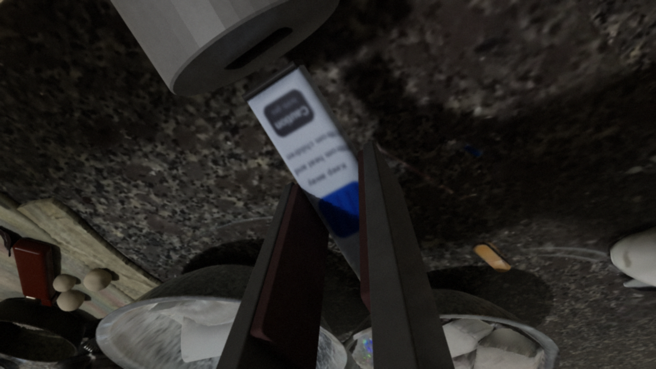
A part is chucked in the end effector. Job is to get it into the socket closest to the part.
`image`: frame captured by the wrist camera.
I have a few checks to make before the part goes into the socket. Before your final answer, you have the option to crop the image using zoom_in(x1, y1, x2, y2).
zoom_in(110, 10, 400, 300)
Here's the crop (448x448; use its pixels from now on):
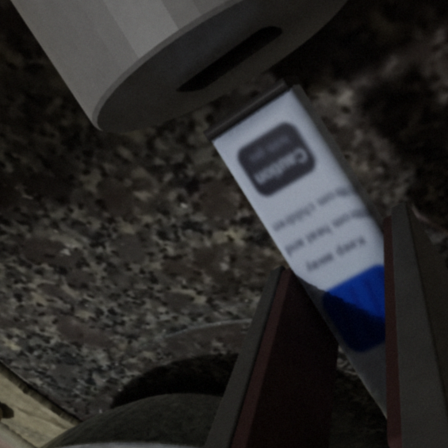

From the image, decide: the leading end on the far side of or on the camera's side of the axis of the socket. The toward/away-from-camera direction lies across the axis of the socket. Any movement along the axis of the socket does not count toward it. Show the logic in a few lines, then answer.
Leading end at (250,103), socket at (230,60)
Gap along the axis ≈ 7.8 mm
Pushed straight in, it lands at (229,66)
Its miss has a component of 4.1 px away from the camera
Scale that way ≈ 1.23 px/mm
Offset = 4.1 / 1.23 = 3.3 mm
=> far side

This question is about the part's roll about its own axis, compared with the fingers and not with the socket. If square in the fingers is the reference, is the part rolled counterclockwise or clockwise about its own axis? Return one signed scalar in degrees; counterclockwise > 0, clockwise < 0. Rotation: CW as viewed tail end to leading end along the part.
+1

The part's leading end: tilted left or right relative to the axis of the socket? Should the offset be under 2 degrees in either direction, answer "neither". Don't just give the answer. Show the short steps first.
Leading end at (250,103)
50 mm back along its center line: (372,309)
If it were straight, that would be at (370,311)
The difference has a component of 3.3 px right
At about 4.52 px/mm, that's 3.3 / 4.52 = 0.7 mm
Its tail end leans asin(0.7 / 50) = 1° that way, so its leading end points left
=> neither
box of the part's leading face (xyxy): [200, 75, 298, 132]
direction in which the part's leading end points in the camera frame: [-0.50, -0.83, -0.24]
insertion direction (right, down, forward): [-0.49, -0.84, -0.23]
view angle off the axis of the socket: 78 degrees
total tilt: 1 degree
